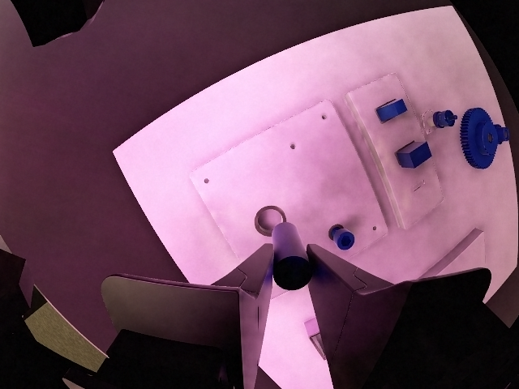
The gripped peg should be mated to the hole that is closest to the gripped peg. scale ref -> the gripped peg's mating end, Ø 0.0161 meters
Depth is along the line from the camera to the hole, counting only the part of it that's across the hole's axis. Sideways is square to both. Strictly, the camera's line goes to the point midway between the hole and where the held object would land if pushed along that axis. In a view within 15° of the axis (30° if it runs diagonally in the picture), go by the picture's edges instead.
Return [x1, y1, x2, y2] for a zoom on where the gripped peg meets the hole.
[240, 170, 340, 270]
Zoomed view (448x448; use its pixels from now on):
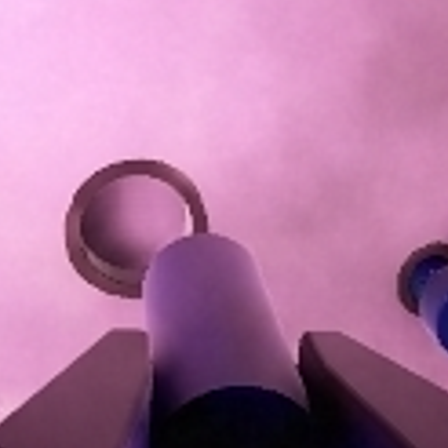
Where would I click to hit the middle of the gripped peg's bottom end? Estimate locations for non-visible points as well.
(203, 289)
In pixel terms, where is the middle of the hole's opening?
(136, 230)
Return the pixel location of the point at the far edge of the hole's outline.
(156, 281)
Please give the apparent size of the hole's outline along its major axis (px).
114
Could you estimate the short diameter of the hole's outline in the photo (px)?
107
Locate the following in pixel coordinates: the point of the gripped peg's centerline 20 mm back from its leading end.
(214, 346)
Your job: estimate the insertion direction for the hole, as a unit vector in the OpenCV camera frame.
[-0.04, -0.15, 0.99]
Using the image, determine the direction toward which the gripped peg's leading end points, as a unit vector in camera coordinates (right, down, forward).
[0.04, -0.16, 0.99]
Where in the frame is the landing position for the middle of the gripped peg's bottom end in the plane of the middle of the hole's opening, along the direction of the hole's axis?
(183, 246)
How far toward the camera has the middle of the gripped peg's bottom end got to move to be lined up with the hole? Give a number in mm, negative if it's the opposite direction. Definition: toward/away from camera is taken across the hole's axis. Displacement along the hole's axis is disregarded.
5.0
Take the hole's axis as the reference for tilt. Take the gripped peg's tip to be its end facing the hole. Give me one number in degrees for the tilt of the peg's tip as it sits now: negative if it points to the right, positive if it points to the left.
-4°
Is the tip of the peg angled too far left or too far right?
Too far right
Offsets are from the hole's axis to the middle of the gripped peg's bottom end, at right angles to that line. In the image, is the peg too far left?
No
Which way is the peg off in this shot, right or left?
It's off to the right.
